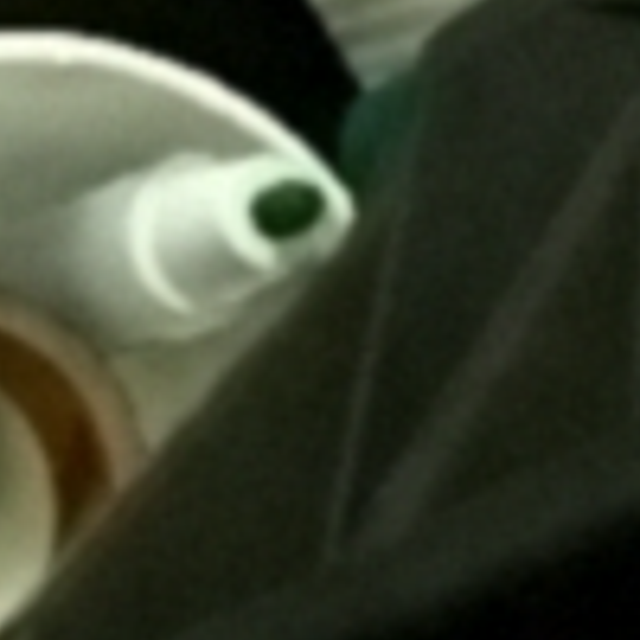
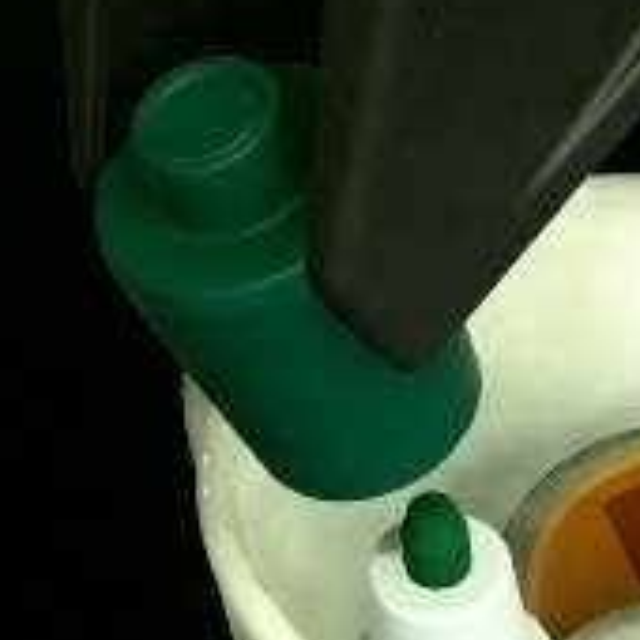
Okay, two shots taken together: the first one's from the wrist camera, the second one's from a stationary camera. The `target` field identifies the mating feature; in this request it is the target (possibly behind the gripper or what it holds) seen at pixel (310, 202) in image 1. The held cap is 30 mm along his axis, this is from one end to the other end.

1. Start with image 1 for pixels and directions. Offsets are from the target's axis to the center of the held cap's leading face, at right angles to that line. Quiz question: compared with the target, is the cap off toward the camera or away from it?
Away from it

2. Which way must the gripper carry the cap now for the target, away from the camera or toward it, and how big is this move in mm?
Toward the camera, 4.3 mm.

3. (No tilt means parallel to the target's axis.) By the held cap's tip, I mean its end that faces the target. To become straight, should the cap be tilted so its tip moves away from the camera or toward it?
It should be tilted so its tip moves away from the camera.

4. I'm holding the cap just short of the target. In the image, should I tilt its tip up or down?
Up

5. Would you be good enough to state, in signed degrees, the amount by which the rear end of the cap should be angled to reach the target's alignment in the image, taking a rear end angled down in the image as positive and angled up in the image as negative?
+10°
